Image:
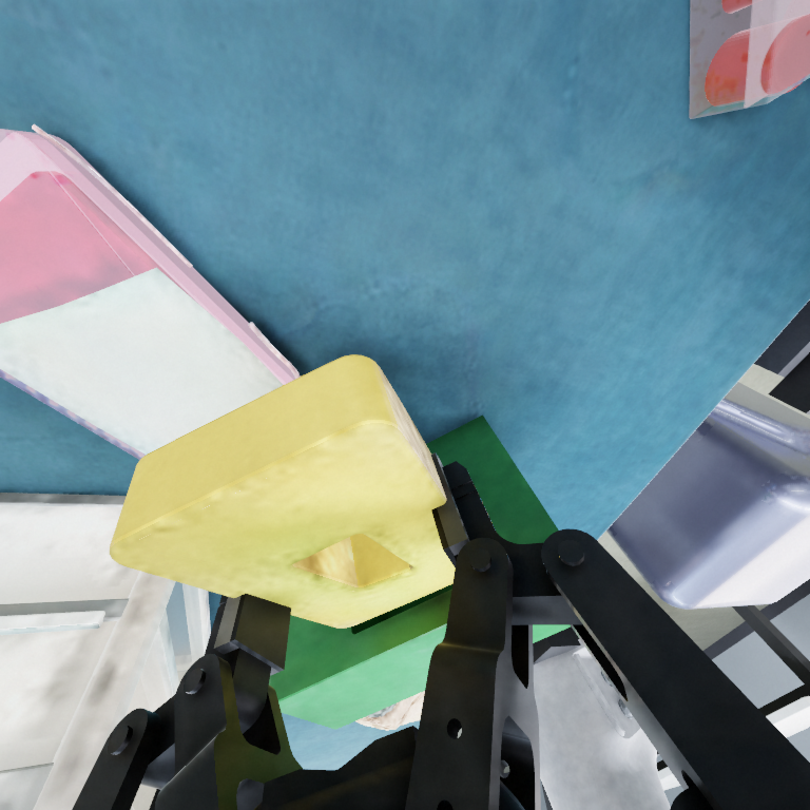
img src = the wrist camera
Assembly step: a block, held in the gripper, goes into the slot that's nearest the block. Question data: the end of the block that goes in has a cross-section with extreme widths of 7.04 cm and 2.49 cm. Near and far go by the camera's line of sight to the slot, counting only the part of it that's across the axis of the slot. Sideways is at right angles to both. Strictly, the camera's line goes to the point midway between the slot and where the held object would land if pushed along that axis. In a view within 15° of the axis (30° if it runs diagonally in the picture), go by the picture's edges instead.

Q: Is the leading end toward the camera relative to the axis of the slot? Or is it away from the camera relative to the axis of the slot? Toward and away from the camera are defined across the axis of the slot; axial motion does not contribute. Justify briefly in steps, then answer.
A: Leading end at (410,570), slot at (415,575)
Gap along the axis ≈ 10.1 mm
Pushed straight in, it lands at (419,580)
Its miss has a component of 6.2 px toward the camera
Scale that way ≈ 1.89 px/mm
Offset = 6.2 / 1.89 = 3.3 mm
Answer: toward
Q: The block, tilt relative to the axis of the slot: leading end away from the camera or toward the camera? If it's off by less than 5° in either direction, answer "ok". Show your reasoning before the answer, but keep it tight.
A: If it were straight, the block would be seen about 35° from end-on
It's seen about 25° from end-on
Its back end leans 35 - 25 = 10° toward the camera, so its leading end points away from the camera
Answer: away
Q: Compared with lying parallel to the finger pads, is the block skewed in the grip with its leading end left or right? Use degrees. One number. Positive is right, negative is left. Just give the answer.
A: 1
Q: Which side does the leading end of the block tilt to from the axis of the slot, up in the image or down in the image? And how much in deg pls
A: 4° up
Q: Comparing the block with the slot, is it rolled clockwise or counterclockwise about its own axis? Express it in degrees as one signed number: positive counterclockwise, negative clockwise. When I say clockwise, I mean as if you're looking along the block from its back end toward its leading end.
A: -1
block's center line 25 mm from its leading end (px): (387,554)
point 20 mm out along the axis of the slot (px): (396,556)
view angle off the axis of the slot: 34°
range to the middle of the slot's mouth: 18.6 cm
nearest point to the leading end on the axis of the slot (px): (405,566)
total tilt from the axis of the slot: 11°
